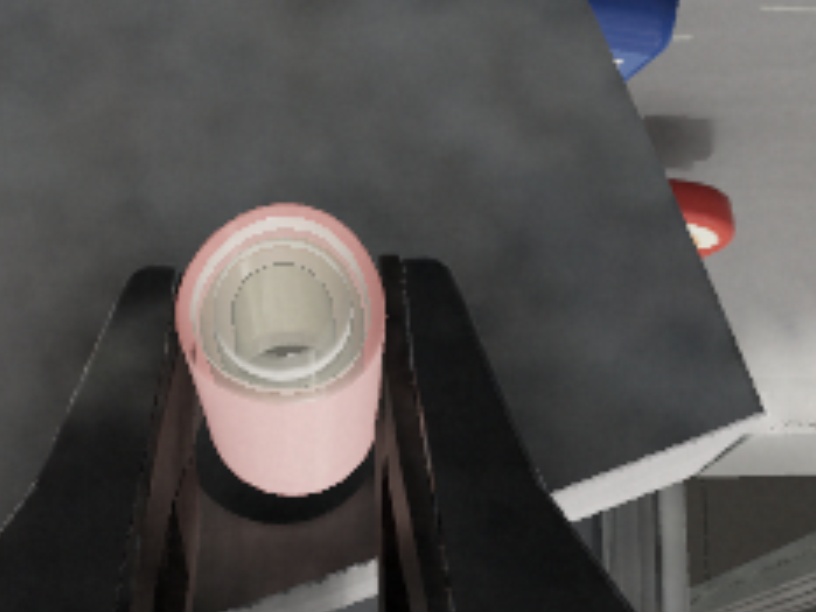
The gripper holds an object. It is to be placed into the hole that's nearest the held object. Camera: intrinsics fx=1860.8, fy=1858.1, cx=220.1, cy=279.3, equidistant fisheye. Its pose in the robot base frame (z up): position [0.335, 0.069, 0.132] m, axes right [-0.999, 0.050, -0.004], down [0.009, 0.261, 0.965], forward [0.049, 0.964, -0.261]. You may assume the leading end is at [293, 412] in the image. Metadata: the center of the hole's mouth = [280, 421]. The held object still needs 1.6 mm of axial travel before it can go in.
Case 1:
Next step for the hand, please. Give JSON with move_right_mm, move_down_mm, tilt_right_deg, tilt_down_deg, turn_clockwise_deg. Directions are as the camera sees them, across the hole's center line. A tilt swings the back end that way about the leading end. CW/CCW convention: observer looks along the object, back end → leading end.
{"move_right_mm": -1.2, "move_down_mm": 0.6, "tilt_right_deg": 1, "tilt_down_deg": 1, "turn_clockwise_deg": 0}
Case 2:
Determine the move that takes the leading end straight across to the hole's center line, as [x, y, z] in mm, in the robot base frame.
[1.2, 0.0, 0.6]
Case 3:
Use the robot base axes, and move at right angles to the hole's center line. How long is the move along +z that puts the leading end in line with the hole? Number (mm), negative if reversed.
0.6
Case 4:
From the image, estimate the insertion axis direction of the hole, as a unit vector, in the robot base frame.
[0.00, 1.00, 0.00]
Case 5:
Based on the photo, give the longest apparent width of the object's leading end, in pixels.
170
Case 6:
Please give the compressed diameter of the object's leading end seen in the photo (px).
164
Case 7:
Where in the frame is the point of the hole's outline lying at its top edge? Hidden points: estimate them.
[279, 321]
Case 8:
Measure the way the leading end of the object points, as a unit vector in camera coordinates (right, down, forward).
[0.06, 0.28, 0.96]
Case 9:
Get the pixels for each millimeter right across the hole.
11.2
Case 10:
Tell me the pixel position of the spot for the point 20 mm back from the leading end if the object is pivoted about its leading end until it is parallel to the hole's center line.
[290, 362]
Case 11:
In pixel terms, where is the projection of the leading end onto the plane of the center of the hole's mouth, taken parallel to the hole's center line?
[293, 415]
